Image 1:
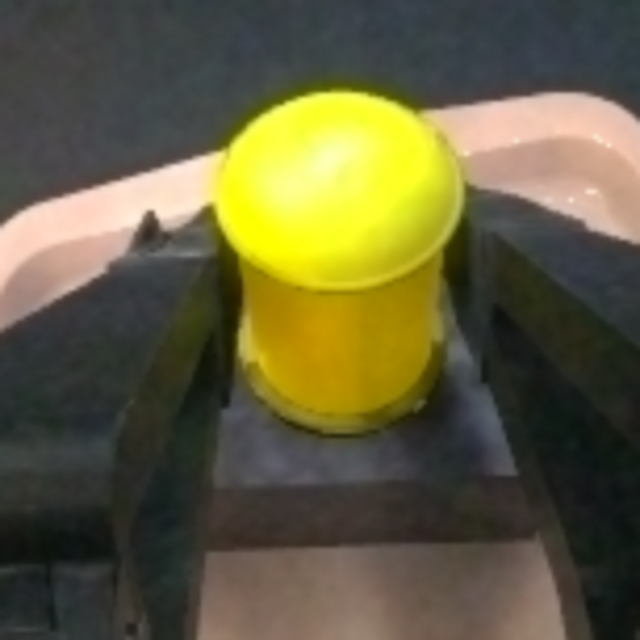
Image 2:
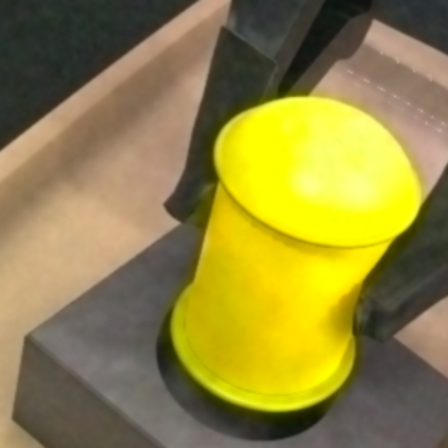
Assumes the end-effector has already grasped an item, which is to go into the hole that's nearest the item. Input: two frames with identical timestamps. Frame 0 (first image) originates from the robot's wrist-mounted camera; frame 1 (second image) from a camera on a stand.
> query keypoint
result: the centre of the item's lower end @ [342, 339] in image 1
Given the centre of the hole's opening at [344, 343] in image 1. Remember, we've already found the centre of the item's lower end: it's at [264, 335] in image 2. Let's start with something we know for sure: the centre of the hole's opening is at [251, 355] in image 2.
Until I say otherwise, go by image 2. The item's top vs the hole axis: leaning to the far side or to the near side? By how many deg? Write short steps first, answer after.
Lower end at [264, 335]
30 mm back along its center line: [303, 219]
If it were straight, that would be at [312, 229]
The difference has a component of 5.9 px to the far side
At about 4.28 px/mm, that's 5.9 / 4.28 = 1.4 mm
Its top leans asin(1.4 / 30) = 3° that way, so its lower end points to the near side
Answer: far side, 3°

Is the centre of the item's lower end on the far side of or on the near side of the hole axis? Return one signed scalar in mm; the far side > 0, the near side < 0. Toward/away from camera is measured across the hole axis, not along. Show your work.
Image 2: lower end at [264, 335], hole at [251, 355]
Image 1: lower end at [342, 339], hole at [344, 343]
Let g be the gap along the axis, d the offset away from image 2's camera, and s the offset to the right in image 2
s ≈ 0.6 mm
In image 2 it looks 4.2 mm out along the axis: 0.6 g + 0.8 d = 4.2
In image 1 it looks 0.6 mm out along the axis: 0.52 g - 0.84 d - 0.15 s = 0.6
Solving: g = 4.4 mm, d = 1.9 mm
Answer: 1.9

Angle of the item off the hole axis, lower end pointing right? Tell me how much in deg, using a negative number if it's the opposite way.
4
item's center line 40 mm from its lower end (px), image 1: [338, 189]
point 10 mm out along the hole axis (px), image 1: [338, 311]
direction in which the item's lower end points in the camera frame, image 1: [0.05, 0.57, 0.82]
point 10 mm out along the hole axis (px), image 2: [266, 324]
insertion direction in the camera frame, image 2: [-0.35, 0.67, 0.66]
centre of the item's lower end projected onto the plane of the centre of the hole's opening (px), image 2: [258, 349]
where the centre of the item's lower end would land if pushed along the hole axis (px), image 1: [345, 353]
